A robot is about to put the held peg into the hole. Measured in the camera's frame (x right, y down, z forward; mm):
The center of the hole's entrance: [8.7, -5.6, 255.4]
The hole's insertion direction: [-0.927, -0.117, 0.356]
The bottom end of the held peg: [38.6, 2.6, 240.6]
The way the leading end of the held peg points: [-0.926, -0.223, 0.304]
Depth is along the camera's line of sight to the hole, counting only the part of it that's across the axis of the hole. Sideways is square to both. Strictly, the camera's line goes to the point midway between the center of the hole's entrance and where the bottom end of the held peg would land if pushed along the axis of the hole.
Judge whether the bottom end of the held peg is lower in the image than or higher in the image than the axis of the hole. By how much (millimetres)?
4.4 mm lower
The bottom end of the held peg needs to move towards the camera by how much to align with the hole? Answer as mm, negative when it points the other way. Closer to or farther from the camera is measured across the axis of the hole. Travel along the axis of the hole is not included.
-3.0
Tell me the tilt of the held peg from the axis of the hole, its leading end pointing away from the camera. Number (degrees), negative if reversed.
-3
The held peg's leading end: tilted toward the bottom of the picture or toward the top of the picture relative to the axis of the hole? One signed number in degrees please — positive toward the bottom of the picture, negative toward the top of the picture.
-6
